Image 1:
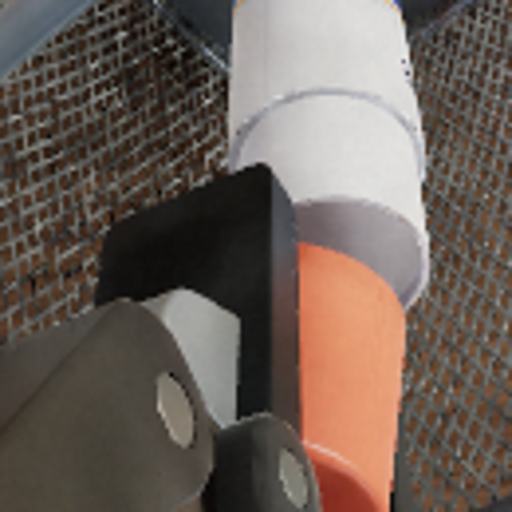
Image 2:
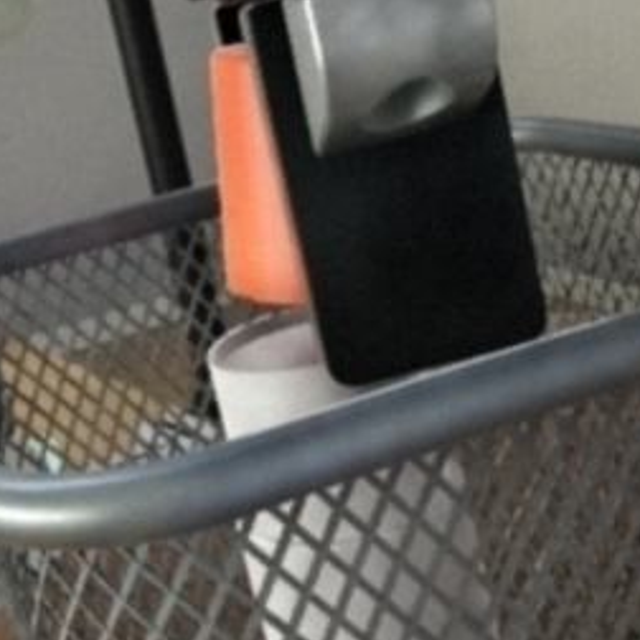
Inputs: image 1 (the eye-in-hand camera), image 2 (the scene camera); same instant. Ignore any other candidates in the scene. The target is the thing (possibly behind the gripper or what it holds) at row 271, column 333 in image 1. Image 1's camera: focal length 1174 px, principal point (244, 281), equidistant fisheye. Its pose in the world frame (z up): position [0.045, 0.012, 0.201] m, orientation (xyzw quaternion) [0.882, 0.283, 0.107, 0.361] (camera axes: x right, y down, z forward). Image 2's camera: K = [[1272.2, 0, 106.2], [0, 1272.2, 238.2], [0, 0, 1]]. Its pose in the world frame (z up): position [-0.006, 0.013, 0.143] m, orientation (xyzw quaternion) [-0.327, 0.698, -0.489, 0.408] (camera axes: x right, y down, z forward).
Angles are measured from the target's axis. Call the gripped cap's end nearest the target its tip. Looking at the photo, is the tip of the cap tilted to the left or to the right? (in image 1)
To the right.

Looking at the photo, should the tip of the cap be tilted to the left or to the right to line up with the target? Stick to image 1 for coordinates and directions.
To the left.

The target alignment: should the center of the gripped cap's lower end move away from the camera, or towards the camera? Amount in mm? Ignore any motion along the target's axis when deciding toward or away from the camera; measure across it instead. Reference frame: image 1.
2.6 mm towards

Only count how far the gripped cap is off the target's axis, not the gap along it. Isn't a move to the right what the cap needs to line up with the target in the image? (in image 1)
Yes

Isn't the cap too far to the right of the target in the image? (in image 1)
No

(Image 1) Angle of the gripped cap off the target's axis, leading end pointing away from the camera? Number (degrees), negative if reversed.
-4
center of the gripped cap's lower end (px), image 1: (291, 319)
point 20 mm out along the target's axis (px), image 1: (340, 402)
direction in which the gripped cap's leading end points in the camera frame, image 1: [0.15, -0.75, 0.65]
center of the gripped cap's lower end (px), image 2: (349, 276)
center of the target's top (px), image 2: (308, 332)
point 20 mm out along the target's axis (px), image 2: (267, 158)
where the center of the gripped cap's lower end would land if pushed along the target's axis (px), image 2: (358, 319)
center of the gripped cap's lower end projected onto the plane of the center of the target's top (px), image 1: (290, 288)
